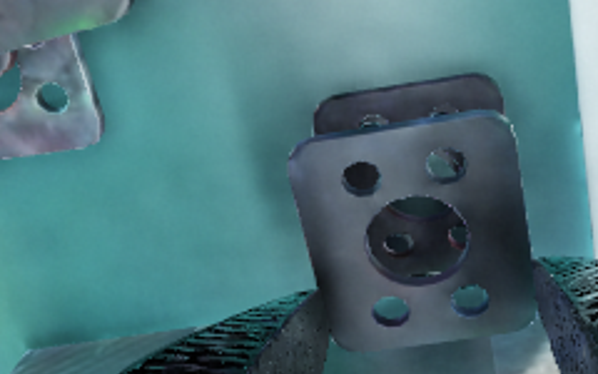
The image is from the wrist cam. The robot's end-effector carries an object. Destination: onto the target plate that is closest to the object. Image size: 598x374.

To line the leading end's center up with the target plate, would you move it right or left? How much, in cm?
0.11 cm right
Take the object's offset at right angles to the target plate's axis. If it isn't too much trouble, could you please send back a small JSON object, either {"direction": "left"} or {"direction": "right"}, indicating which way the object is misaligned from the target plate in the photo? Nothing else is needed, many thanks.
{"direction": "left"}
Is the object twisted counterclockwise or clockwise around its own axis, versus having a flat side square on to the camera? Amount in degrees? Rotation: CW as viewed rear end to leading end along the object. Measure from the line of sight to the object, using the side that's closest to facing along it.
9° counterclockwise
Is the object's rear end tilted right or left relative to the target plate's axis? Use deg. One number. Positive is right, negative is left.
0
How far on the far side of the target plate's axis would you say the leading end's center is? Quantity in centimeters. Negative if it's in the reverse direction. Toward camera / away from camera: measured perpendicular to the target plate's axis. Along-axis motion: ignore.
-0.31
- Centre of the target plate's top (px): (420, 185)
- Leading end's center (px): (417, 235)
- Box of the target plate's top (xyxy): [305, 71, 527, 285]
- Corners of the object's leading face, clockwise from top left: (282, 140), (510, 104), (540, 321), (336, 349)
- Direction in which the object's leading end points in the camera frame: [0.02, -0.31, 0.95]
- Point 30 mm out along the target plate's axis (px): (422, 251)
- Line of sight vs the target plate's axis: 30°
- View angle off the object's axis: 34°
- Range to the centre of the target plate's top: 18.9 cm
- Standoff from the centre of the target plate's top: 2.79 cm
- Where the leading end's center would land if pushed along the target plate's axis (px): (416, 175)
